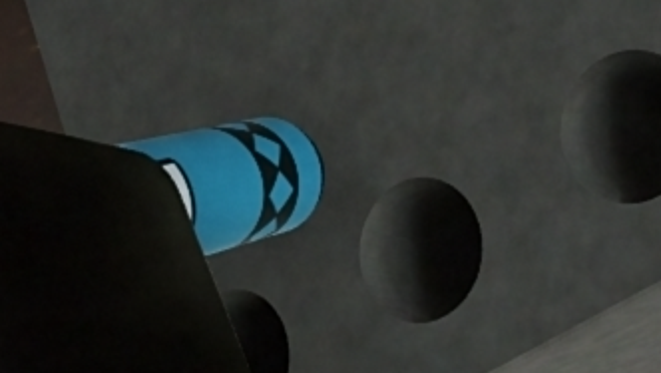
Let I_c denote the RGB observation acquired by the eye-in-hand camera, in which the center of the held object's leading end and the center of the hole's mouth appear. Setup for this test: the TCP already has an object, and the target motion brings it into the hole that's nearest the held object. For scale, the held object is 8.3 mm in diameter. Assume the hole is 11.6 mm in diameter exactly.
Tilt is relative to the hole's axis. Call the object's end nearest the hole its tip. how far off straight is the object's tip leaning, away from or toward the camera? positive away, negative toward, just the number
+11°

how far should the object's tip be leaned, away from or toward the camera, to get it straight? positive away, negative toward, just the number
-11°

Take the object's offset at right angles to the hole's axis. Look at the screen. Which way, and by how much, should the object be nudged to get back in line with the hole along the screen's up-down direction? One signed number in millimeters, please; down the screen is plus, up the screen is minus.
+4.1 mm

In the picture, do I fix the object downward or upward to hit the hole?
Fix it downward in the picture.

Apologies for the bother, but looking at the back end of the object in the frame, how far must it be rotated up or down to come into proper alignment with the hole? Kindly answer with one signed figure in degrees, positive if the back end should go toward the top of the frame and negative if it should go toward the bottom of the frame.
+12°

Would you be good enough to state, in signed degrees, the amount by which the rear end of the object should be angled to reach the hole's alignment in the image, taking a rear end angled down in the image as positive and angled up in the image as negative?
-12°
